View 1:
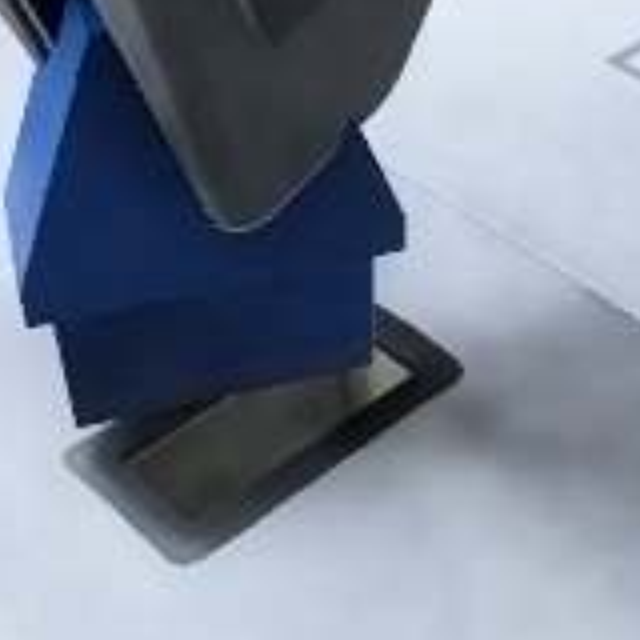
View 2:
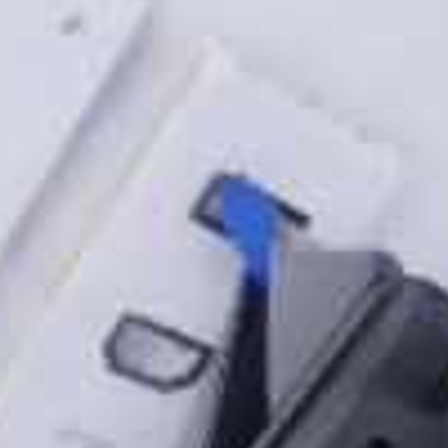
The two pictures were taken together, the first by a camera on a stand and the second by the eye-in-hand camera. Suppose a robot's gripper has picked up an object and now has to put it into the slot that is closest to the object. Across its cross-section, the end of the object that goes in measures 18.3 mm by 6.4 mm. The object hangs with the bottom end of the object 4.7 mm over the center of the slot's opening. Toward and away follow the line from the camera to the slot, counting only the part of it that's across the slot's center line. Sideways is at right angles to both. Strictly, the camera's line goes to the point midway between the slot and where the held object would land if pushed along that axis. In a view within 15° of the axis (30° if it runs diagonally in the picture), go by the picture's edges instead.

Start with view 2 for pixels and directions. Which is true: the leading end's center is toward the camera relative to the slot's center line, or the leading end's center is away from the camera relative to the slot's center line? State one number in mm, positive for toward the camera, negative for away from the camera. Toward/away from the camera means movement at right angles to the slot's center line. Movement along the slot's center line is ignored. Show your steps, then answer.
View 2: leading end at (251, 215), slot at (250, 217)
View 1: leading end at (215, 360), slot at (271, 412)
Let g be the gap along the axis, d the offset away from view 2's camera, and s the offset to the right in view 2
s ≈ 0.5 mm
In view 2 it looks -0.3 mm out along the axis: 0.52 g + 0.86 d = -0.3
In view 1 it looks 3.3 mm out along the axis: 0.7 g + 0.1 d + 0.71 s = 3.3
Solving: g = 4.7 mm, d = -3.2 mm
Answer: +3.2
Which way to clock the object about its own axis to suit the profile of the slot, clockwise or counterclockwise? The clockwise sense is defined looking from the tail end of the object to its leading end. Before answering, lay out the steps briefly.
Across its leading end, its midline runs from (237, 223) to (265, 206)
Matched to the slot, that would run from (242, 228) to (261, 201)
So it's rolled about 26° clockwise
Answer: Counterclockwise
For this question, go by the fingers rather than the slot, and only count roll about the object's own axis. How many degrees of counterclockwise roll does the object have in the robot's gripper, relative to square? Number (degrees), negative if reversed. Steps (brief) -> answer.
Across its leading end, its midline runs from (237, 223) to (265, 206)
Square in the fingers, that would run from (243, 228) to (260, 201)
So it's rolled about 28° clockwise
Answer: -28
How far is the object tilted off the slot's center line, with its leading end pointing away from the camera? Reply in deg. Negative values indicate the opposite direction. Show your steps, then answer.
If it were straight, the object would be seen about 31° from end-on
It's seen about 30° from end-on
Its tail end leans 31 - 30 = 1° toward the camera, so its leading end points away from the camera
Answer: +1
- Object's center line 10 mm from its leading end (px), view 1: (201, 232)
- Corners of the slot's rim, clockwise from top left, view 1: (113, 455), (343, 314), (421, 370), (187, 525)
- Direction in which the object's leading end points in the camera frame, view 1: [0.10, 0.73, 0.67]
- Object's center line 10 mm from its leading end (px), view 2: (264, 238)
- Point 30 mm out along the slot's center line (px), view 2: (292, 296)
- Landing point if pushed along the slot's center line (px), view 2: (246, 204)
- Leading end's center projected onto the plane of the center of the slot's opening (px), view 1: (220, 414)
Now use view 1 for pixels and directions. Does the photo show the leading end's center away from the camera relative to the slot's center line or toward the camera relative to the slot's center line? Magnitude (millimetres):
Away, 0.1 mm
